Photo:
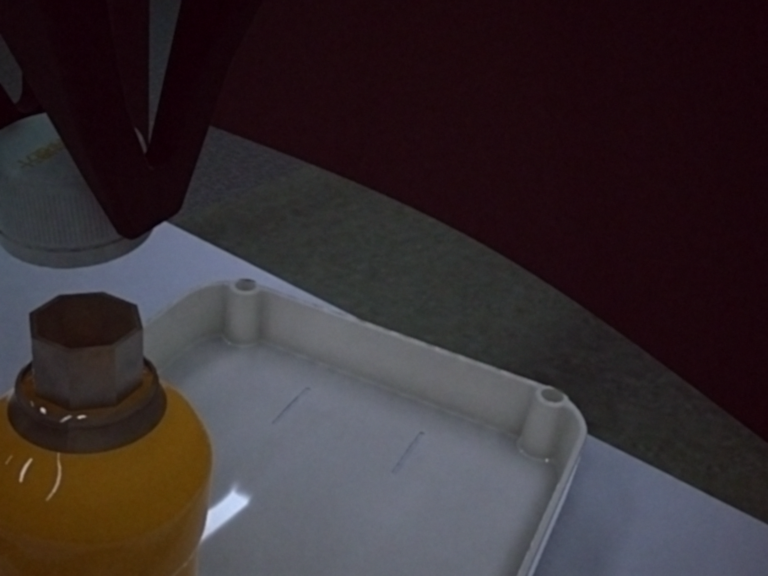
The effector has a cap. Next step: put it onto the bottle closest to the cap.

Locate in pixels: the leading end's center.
[78, 225]
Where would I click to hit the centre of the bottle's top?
[86, 320]
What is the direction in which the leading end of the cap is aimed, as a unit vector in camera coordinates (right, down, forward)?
[-0.06, 0.80, 0.59]
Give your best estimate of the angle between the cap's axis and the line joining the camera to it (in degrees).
58°
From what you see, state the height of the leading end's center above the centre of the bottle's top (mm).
28.1 mm
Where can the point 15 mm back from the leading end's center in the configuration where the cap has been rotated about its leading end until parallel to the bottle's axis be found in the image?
[75, 158]
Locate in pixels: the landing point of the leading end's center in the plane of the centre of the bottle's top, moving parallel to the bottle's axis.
[82, 339]
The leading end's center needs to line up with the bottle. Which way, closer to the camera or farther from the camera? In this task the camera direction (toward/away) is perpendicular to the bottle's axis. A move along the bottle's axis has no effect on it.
Farther
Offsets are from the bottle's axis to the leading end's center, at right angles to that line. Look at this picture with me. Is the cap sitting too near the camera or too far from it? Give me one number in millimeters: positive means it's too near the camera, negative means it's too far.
+7.3 mm
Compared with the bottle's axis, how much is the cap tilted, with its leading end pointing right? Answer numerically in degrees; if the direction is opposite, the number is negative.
5
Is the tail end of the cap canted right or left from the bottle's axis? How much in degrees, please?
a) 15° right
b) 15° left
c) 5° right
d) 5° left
d
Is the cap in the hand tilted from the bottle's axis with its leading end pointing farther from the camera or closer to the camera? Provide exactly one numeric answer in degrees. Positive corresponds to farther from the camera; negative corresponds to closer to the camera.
4
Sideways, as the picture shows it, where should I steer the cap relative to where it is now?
Further right
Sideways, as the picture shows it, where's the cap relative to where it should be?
Too far left
